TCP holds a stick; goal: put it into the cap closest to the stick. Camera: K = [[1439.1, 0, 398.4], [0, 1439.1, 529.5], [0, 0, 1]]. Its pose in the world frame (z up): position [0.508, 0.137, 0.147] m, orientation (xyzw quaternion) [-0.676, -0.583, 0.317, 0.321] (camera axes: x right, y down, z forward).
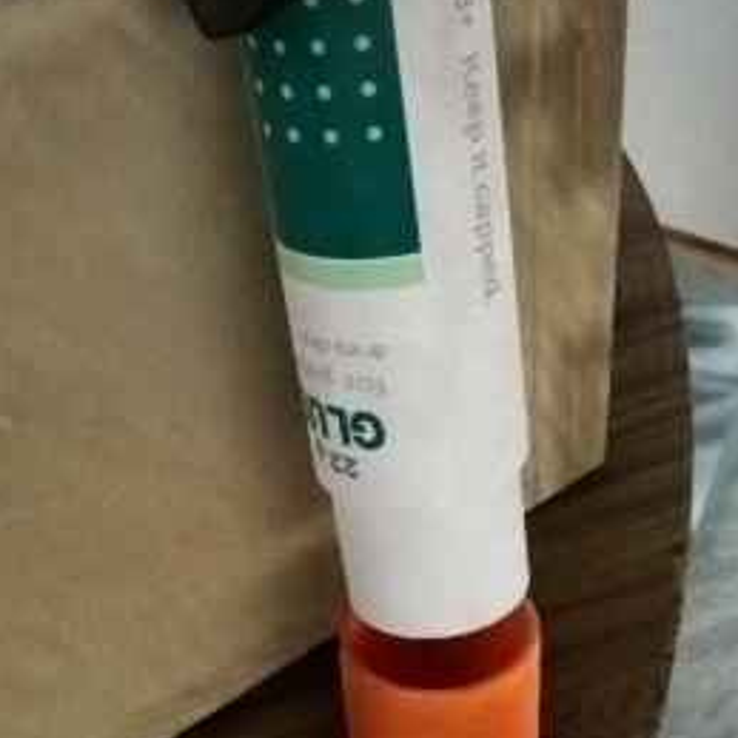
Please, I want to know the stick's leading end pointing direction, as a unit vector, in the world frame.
[0.09, 0.06, -0.99]
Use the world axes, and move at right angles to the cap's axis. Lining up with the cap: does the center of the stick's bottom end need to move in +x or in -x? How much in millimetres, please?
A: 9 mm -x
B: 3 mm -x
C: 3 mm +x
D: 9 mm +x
C
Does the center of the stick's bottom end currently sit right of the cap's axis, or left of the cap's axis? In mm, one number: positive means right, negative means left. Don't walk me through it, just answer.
0
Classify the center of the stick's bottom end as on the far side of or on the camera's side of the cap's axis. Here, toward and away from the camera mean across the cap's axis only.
Far side
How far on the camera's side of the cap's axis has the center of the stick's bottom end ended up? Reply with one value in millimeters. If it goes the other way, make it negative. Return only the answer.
-3
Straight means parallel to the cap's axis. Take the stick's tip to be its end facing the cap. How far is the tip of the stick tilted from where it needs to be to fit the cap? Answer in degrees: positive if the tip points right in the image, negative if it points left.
+4°
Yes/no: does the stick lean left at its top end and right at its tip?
yes
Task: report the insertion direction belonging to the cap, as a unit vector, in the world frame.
[0.00, 0.00, -1.00]
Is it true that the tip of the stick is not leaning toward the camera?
No
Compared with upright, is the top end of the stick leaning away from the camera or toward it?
away
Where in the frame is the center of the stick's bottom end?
(438, 584)
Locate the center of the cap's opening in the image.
(438, 626)
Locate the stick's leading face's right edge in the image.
(528, 575)
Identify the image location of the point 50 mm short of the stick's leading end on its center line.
(390, 216)
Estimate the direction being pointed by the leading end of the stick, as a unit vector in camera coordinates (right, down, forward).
[0.12, 0.84, 0.52]
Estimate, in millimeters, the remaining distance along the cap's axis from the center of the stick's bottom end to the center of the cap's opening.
5 mm
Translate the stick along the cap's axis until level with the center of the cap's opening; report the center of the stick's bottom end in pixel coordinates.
(440, 611)
